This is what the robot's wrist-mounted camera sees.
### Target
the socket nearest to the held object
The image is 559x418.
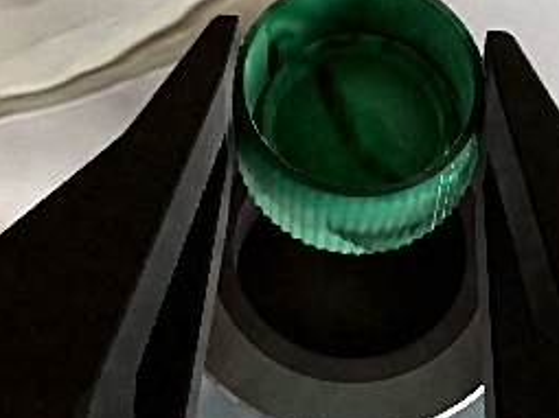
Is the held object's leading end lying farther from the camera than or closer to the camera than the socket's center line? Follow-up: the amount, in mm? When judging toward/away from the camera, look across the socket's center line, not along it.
farther, 2.9 mm
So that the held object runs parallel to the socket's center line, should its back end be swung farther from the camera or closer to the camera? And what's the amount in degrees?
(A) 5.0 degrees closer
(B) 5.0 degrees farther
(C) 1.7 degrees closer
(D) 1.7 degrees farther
B
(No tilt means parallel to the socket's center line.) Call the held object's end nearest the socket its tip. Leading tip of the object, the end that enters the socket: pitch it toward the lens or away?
Toward the lens
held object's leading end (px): (356, 140)
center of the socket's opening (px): (350, 242)
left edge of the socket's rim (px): (234, 234)
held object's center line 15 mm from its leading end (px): (359, 86)
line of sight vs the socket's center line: 26.7 degrees
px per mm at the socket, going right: 7.1
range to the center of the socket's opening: 20.7 cm
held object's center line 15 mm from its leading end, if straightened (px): (360, 77)
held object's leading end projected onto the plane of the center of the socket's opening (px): (350, 223)
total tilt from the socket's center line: 5.0 degrees
